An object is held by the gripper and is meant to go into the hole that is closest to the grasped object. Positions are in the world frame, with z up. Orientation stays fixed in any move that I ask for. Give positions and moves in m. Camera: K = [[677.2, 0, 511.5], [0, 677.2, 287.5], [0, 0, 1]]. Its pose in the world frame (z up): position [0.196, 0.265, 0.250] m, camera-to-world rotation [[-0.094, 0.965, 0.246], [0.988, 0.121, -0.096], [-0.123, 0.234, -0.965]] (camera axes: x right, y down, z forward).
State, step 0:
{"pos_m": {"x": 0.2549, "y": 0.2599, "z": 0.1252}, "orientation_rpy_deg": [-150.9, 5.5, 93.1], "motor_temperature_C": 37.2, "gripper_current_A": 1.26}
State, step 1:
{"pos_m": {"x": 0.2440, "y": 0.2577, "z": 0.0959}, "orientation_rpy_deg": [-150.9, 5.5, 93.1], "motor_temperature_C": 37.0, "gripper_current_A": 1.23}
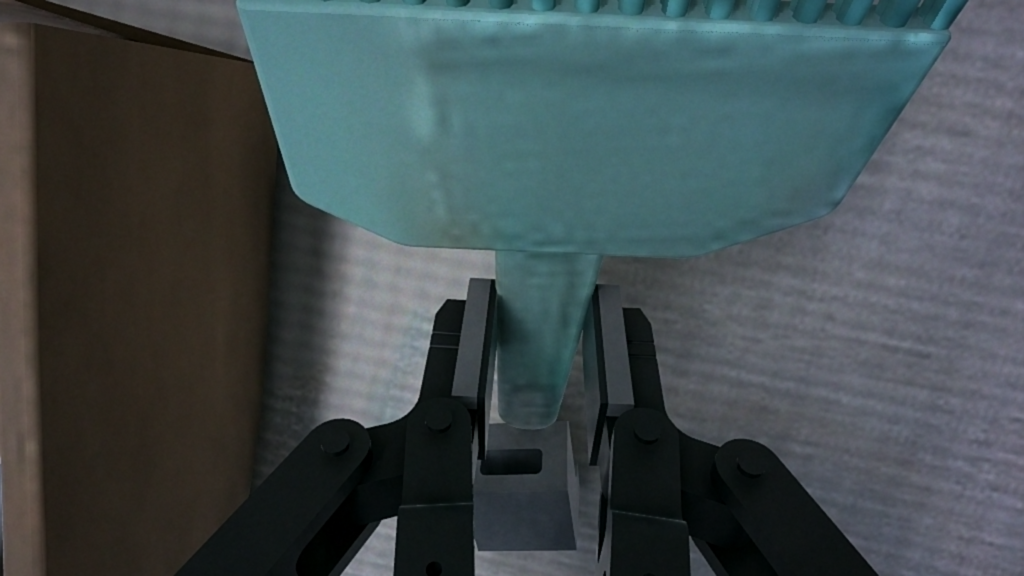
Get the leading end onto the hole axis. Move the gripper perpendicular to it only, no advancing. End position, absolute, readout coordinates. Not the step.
{"x": 0.2447, "y": 0.2493, "z": 0.0940}
